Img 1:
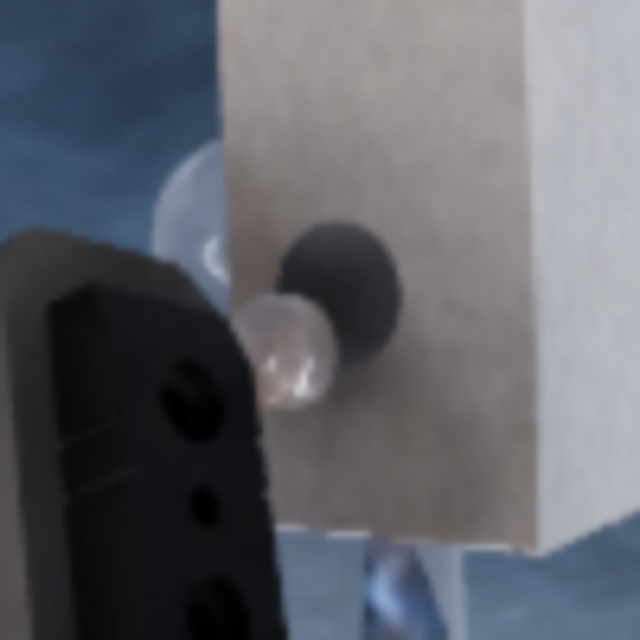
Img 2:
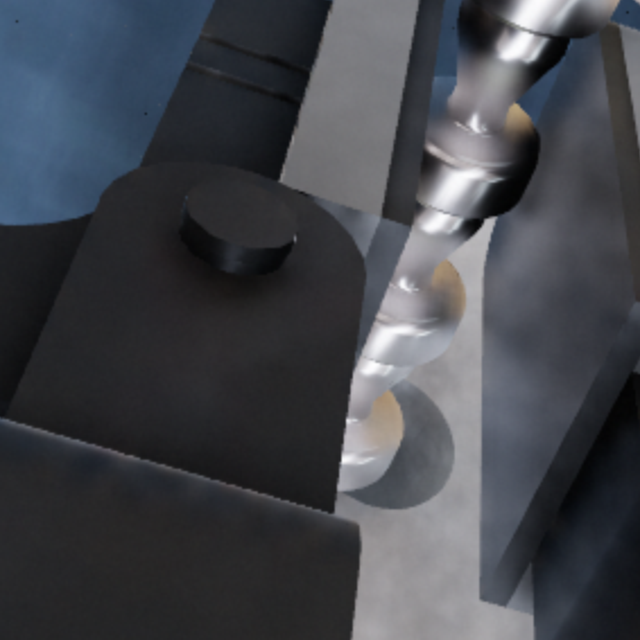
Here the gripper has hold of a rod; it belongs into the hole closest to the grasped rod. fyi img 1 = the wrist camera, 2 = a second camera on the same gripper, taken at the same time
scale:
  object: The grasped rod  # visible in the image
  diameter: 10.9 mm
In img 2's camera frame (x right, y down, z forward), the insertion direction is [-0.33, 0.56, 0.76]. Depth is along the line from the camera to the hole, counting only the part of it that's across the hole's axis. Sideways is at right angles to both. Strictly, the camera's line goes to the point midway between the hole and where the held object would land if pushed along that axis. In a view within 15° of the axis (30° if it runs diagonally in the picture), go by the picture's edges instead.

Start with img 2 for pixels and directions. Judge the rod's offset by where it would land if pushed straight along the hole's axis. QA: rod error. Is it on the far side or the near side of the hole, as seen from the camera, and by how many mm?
Near side, 5.5 mm

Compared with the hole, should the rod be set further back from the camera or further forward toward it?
Further back

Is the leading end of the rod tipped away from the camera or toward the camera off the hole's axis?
Toward

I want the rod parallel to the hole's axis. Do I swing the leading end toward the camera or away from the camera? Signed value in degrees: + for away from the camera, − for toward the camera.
7

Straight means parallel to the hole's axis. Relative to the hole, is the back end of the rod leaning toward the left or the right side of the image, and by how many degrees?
Toward the left side, 6 degrees

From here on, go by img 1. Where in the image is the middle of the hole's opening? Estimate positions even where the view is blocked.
(337, 294)

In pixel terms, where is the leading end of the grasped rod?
(295, 353)

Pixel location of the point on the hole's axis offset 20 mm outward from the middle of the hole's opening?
(216, 309)

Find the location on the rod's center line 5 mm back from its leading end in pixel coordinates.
(262, 351)

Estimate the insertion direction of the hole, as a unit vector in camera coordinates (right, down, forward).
[0.63, -0.08, 0.77]

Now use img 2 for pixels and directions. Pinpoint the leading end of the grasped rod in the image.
(328, 443)

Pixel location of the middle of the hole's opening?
(380, 437)

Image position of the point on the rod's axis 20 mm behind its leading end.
(400, 281)

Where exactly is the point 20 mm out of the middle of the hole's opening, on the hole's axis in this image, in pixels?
(466, 314)

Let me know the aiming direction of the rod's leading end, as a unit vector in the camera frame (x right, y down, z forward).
[-0.29, 0.69, 0.66]

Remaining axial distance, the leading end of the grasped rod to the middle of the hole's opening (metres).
0.0026 m

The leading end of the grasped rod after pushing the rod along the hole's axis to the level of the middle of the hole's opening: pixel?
(319, 457)

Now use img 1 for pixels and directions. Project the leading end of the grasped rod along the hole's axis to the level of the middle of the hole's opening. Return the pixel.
(310, 350)

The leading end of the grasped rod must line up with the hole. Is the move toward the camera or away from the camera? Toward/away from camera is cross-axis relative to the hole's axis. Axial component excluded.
Toward

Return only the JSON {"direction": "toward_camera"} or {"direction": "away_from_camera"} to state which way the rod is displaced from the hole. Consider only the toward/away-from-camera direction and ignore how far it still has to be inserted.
{"direction": "away_from_camera"}

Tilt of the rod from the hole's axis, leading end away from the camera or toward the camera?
Toward

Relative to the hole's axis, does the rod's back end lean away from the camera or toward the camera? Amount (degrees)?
6 degrees away
